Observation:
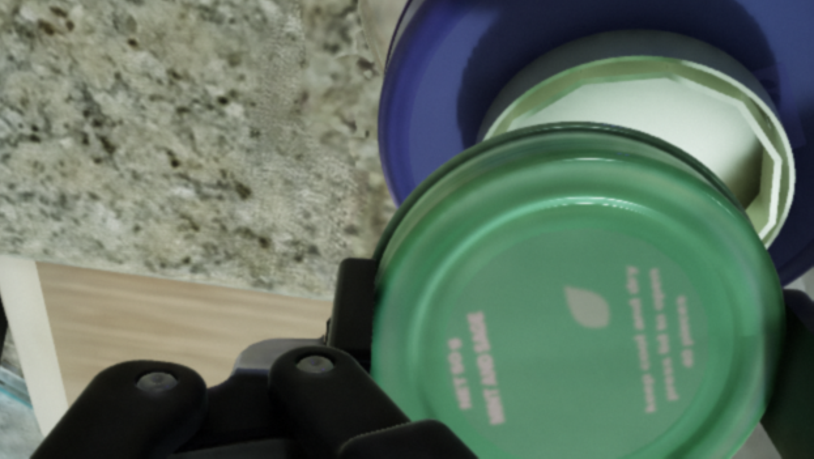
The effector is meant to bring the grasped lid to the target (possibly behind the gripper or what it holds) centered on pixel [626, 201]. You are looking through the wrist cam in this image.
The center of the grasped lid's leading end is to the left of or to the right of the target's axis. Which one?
left
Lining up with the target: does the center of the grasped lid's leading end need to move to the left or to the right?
right
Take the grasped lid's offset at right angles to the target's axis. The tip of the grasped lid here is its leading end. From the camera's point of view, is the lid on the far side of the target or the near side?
The near side
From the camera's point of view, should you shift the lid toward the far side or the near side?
The far side
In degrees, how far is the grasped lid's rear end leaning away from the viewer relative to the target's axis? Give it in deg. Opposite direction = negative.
-18
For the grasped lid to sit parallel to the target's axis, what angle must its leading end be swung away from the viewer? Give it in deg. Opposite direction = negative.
-18
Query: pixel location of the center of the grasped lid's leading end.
(562, 317)
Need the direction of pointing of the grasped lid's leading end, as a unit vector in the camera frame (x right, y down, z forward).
[0.02, -0.33, 0.95]
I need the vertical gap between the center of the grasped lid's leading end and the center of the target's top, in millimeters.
40 mm
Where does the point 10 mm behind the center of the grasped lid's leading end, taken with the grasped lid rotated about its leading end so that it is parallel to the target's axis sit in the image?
(563, 358)
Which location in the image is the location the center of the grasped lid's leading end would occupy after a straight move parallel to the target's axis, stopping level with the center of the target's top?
(561, 188)
